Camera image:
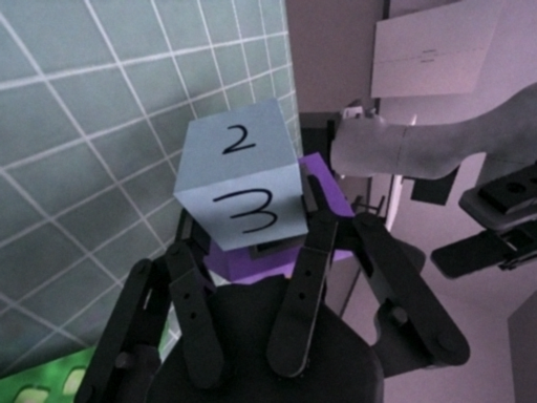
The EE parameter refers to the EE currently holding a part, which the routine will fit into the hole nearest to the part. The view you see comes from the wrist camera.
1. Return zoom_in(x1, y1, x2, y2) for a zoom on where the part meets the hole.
zoom_in(130, 100, 380, 350)
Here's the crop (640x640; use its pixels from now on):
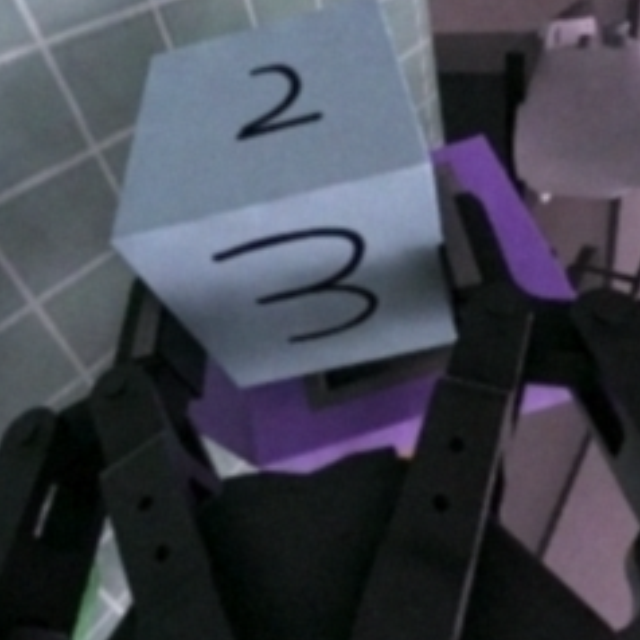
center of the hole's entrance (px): [387, 272]
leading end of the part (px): [334, 271]
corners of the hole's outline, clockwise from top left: [283, 225], [441, 174], [516, 329], [322, 392]
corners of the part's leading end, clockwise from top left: [242, 218], [411, 176], [457, 342], [239, 389]
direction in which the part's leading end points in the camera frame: [0.21, 0.60, 0.77]
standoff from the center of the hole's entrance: 22 mm
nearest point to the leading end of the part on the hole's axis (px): [379, 239]
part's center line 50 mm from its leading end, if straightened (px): [292, 170]
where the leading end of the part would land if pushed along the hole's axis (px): [347, 301]
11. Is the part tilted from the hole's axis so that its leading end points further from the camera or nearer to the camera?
nearer
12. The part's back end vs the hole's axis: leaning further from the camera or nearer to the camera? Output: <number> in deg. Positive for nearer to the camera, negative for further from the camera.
-6
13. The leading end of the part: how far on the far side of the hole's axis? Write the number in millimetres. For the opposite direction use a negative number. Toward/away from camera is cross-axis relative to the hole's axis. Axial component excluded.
-6
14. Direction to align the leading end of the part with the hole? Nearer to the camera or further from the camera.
further
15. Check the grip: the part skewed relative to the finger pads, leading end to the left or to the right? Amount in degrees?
0°
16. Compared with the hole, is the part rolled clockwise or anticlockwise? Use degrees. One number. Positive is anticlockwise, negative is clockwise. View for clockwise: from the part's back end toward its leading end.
-7
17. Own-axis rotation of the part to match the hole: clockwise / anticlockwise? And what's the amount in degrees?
anticlockwise, 7°
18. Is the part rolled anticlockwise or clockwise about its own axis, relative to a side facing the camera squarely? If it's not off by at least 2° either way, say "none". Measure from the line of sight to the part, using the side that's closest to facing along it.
clockwise
